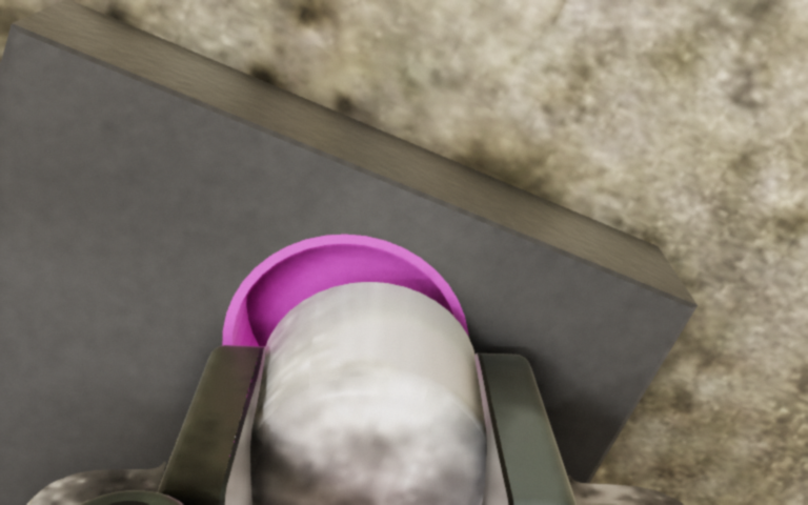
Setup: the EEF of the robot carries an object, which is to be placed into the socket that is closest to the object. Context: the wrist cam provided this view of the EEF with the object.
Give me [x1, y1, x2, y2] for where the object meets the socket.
[140, 15, 630, 505]
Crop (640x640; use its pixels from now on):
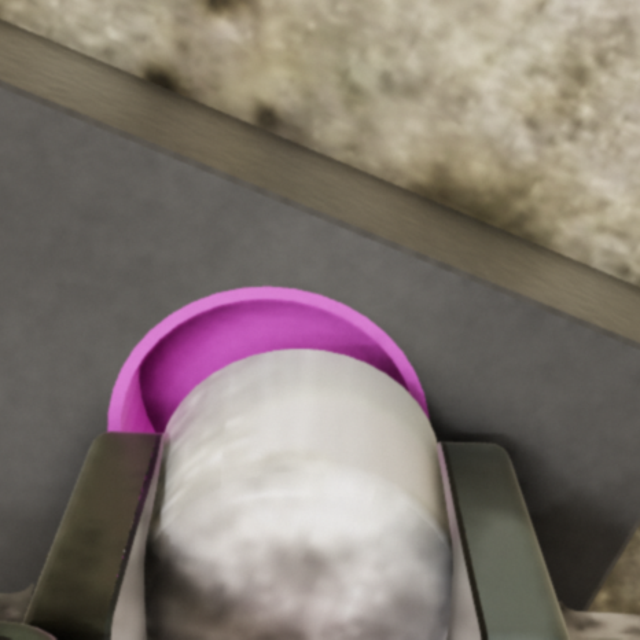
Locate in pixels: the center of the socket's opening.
(269, 436)
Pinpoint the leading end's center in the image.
(299, 474)
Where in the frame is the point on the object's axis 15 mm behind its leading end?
(298, 566)
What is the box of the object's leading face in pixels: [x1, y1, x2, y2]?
[157, 349, 439, 587]
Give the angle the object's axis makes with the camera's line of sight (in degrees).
33
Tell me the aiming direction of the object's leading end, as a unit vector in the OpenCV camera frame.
[-0.03, -0.44, 0.90]
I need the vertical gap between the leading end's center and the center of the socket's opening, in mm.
4.7
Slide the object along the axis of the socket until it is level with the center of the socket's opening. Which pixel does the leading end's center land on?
(300, 451)
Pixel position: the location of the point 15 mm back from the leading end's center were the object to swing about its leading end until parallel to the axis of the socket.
(295, 558)
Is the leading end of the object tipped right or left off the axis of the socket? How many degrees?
2° left
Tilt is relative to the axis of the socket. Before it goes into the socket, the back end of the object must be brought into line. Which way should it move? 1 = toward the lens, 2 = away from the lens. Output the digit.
1
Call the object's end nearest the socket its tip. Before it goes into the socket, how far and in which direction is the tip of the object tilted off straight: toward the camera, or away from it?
3° toward the camera
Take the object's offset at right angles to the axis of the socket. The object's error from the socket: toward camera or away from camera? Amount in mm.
Away from camera, 1.5 mm.
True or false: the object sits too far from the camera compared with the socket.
True
